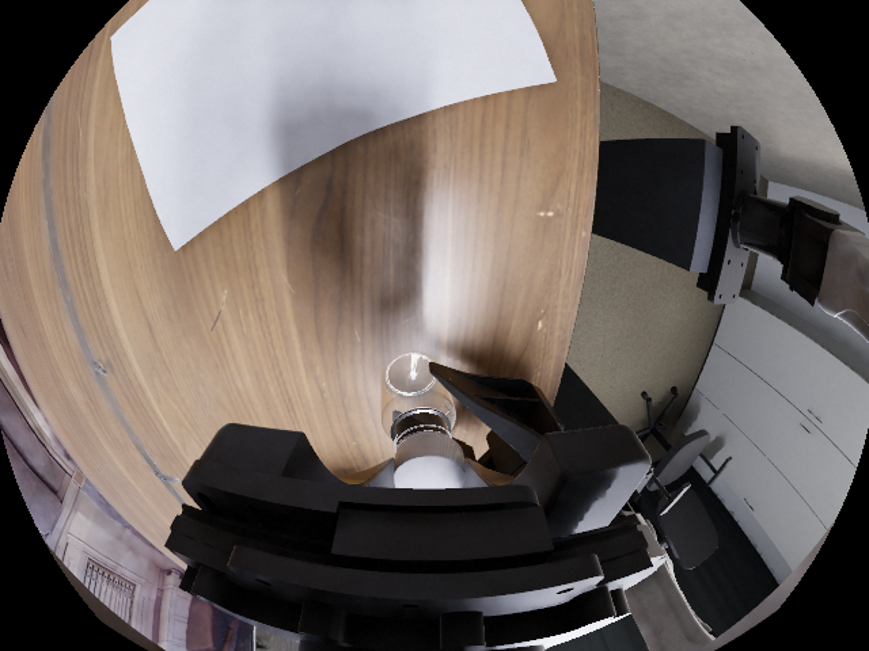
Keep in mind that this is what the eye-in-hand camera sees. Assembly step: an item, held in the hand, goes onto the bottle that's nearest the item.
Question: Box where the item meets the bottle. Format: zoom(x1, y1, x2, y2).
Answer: zoom(340, 370, 480, 510)
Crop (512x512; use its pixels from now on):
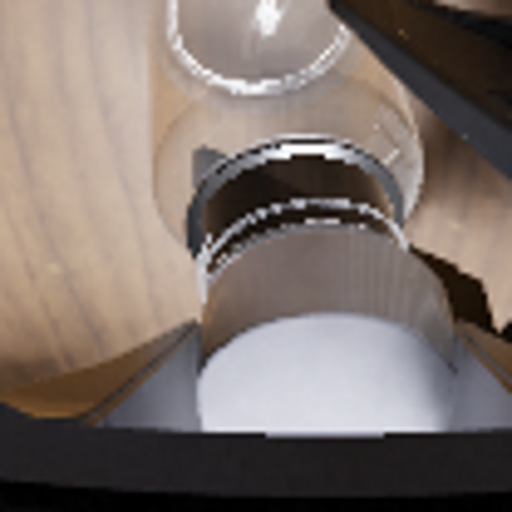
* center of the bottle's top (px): [310, 303]
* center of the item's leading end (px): [331, 323]
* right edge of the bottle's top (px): [416, 282]
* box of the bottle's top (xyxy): [203, 228, 415, 366]
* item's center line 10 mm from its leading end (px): [332, 369]
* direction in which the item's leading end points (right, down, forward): [-0.02, -0.32, 0.95]
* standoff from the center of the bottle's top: 4 mm
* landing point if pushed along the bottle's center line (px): [327, 301]
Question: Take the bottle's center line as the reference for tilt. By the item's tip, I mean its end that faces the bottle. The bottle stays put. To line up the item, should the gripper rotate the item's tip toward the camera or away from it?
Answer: Rotate the tip 9° toward the camera.
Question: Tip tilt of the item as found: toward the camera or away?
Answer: As found, the tip is tilted 9° away from the camera.
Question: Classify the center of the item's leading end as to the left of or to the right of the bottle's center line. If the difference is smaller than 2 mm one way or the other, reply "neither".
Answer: right
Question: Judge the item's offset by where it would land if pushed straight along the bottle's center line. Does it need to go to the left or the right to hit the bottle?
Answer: left
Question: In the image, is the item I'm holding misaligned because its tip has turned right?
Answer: Yes
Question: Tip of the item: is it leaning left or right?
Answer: Right.
